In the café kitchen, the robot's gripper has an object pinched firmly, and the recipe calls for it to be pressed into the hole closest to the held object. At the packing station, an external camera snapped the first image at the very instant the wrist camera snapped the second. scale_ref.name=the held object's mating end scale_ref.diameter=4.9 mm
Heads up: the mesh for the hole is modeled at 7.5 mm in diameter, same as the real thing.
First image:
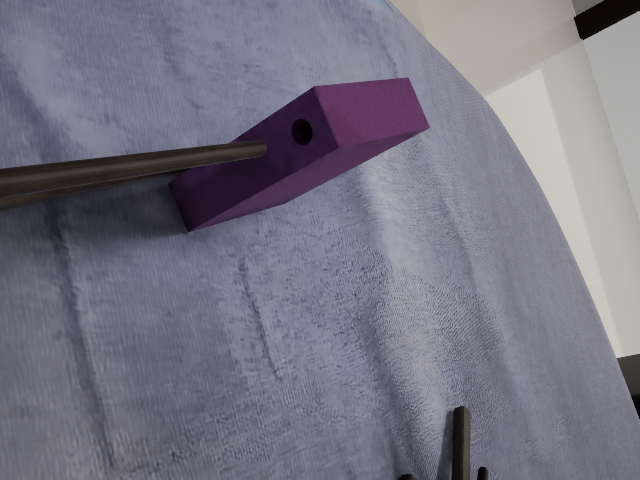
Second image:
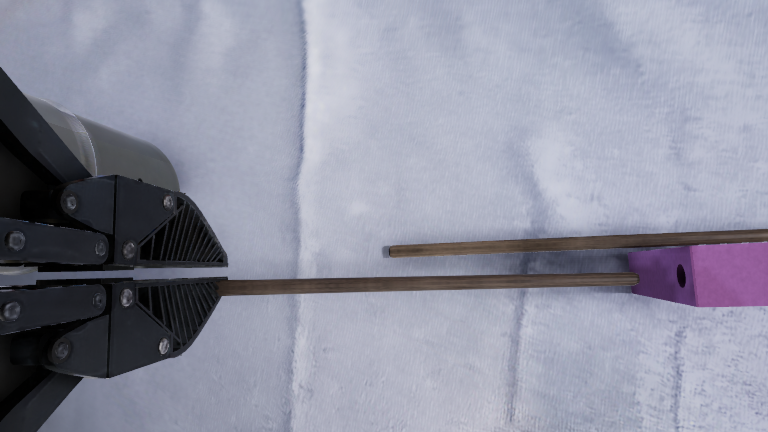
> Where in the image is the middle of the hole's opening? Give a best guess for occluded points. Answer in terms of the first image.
(301, 132)
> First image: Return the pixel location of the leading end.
(261, 148)
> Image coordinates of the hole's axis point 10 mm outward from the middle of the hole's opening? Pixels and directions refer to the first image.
(278, 136)
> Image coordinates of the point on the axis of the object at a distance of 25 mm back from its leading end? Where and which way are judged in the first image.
(198, 156)
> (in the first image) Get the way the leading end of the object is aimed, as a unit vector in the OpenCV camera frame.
[0.56, -0.20, 0.81]
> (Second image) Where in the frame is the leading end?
(637, 278)
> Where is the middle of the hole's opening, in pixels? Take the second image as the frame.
(681, 276)
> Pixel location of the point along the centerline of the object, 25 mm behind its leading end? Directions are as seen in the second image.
(560, 280)
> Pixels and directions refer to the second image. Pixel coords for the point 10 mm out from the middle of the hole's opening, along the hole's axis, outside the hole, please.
(646, 277)
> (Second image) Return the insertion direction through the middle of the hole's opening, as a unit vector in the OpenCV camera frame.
[0.97, -0.07, -0.23]
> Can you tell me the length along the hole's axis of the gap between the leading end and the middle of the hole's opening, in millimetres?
11
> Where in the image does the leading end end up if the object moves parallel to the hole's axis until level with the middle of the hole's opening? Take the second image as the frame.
(674, 277)
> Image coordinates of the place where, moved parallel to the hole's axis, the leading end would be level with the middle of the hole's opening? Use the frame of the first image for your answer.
(287, 143)
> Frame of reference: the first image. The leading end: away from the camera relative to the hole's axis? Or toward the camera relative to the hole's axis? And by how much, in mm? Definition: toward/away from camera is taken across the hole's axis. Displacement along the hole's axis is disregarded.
6 mm away
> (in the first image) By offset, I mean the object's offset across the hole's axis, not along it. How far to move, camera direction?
6 mm toward the camera.
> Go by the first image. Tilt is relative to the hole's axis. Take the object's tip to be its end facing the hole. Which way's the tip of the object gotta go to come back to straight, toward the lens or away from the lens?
Toward
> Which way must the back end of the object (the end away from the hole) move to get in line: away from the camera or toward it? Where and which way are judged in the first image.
Away from the camera
